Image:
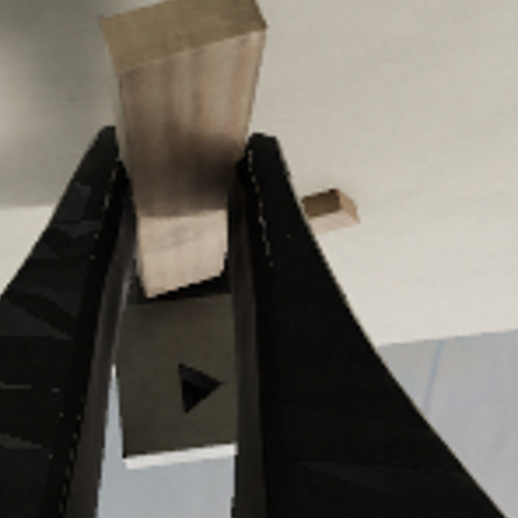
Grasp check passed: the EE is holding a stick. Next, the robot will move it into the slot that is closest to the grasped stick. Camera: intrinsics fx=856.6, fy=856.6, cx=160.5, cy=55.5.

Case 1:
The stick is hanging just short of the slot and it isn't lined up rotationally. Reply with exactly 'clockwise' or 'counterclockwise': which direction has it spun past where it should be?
counterclockwise
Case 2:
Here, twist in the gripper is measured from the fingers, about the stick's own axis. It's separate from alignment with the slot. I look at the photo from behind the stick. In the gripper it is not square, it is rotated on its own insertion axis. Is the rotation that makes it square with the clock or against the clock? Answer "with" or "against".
with
